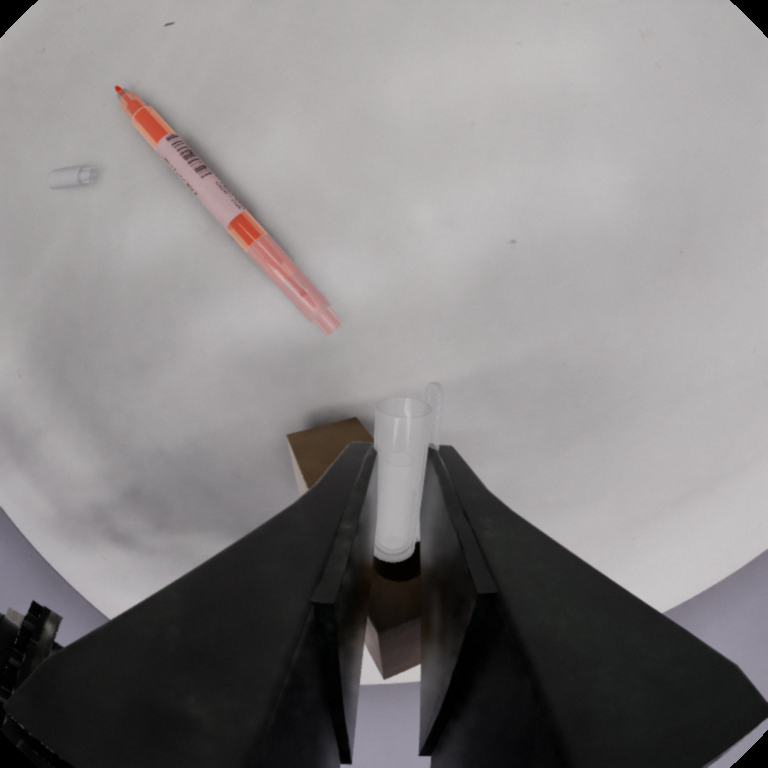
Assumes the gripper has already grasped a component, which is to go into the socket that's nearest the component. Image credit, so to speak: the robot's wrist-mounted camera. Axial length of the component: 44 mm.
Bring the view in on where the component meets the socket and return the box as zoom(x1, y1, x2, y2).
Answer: zoom(240, 360, 520, 640)
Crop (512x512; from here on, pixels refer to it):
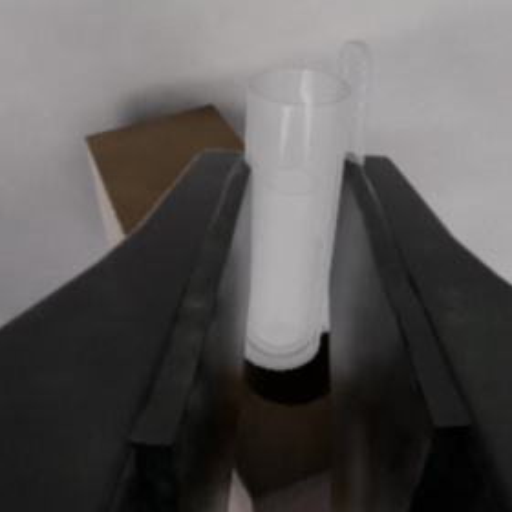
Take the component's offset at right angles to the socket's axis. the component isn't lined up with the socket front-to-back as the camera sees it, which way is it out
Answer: back, away from the camera
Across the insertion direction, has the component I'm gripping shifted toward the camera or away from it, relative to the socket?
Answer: It has shifted away from the camera.
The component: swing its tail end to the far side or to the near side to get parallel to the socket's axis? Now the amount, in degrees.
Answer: Near side, 8 deg
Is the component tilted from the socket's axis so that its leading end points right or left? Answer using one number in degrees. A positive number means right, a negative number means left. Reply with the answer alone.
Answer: -5
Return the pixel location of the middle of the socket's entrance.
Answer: (303, 357)
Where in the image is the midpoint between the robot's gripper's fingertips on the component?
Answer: (295, 252)
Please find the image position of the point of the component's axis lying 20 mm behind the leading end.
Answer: (300, 225)
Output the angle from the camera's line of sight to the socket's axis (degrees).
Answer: 36 deg
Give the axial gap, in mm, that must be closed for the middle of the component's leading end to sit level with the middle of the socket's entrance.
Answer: 1.6 mm
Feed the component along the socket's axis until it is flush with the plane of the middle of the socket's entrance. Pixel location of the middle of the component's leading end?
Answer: (289, 345)
